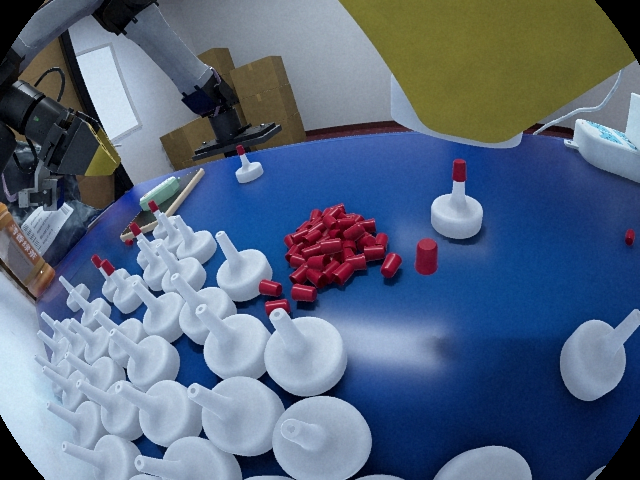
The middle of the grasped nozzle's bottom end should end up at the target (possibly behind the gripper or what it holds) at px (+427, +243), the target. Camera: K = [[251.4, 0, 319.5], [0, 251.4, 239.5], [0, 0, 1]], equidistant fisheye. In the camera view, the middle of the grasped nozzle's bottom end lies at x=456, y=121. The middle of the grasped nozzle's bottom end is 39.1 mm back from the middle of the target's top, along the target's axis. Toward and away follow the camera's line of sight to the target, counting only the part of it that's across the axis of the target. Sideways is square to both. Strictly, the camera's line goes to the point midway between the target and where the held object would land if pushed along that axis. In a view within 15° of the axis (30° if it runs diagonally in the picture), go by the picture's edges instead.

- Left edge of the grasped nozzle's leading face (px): x=391, y=112
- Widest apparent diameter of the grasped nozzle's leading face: 132 px
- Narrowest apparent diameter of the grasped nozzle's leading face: 33 px
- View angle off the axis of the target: 48°
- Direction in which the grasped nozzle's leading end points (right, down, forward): [0.10, 0.73, 0.67]
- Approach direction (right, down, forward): [0.24, 0.76, 0.61]
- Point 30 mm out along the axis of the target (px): x=426, y=155
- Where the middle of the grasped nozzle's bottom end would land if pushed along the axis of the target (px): x=451, y=245
